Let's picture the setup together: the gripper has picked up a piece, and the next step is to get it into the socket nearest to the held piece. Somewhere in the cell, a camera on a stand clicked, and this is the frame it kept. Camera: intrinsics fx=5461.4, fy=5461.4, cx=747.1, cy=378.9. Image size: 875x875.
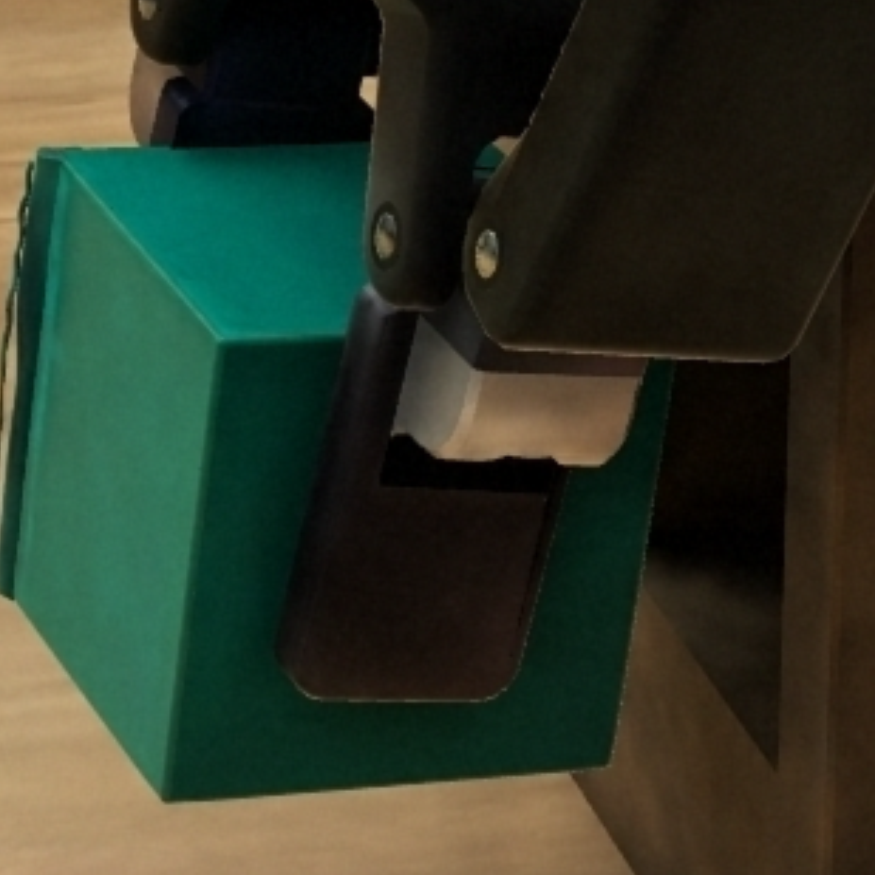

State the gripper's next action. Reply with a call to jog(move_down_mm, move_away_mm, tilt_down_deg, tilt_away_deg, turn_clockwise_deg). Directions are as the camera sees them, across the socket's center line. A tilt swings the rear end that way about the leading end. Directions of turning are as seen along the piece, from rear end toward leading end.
jog(0.8, -2.5, 4, 9, -1)

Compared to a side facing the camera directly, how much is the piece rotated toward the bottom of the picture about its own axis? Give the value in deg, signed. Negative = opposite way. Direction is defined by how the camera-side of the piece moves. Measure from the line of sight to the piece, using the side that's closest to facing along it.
26
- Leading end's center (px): [549, 446]
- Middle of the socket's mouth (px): [699, 435]
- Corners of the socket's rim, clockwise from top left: [625, 108], [791, 304], [777, 776], [618, 552]
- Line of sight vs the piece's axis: 65°
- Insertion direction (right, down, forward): [0.94, -0.12, 0.31]
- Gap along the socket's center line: 13.9 mm
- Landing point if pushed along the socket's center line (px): [690, 428]
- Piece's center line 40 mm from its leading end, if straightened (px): [129, 500]
